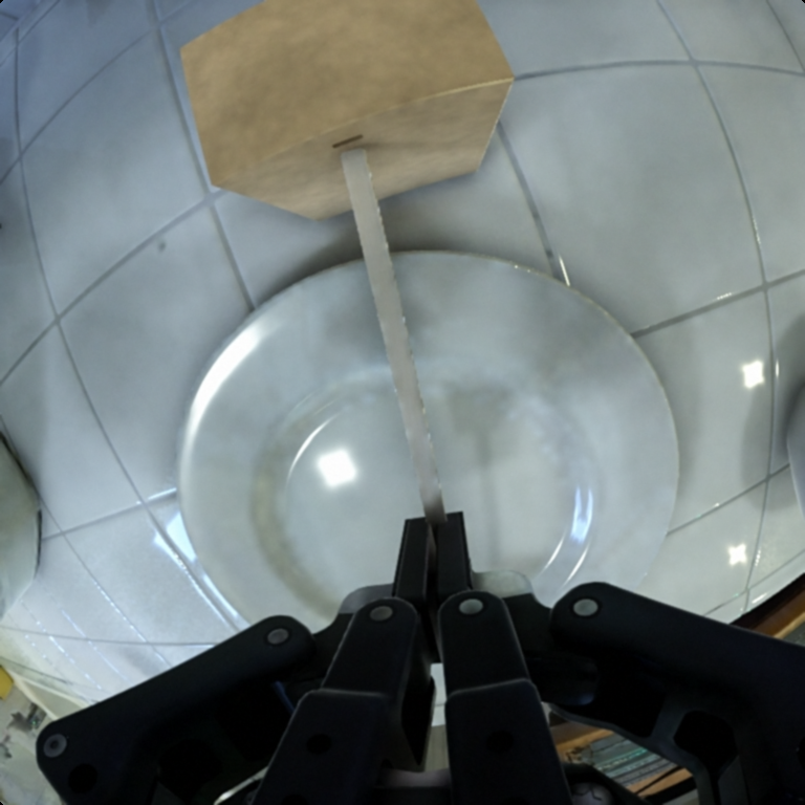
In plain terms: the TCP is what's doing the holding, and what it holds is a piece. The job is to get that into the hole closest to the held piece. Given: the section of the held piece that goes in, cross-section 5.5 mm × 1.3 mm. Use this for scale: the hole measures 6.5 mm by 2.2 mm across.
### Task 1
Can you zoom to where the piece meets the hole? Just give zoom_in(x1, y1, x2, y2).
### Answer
zoom_in(260, 100, 440, 280)
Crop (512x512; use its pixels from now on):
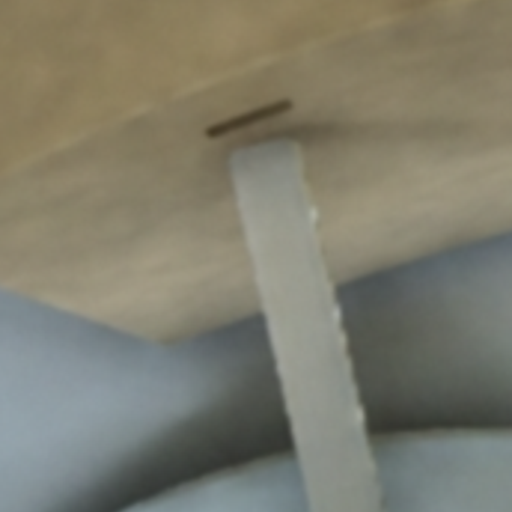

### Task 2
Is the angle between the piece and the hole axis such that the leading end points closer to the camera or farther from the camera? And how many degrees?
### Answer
2 deg closer

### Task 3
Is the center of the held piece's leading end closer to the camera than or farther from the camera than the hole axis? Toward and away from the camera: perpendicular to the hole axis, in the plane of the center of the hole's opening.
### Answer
Farther

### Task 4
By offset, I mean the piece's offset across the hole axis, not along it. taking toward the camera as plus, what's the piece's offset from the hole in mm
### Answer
-4 mm

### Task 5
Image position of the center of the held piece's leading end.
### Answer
x=262, y=145

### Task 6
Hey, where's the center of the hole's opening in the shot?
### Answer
x=248, y=118

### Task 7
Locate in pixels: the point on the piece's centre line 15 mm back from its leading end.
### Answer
x=304, y=329

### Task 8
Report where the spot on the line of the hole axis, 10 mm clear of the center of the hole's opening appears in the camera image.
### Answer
x=290, y=239

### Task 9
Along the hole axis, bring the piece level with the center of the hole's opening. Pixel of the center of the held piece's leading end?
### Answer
x=259, y=137

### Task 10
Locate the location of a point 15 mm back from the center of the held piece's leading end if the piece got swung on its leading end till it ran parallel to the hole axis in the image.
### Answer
x=322, y=323
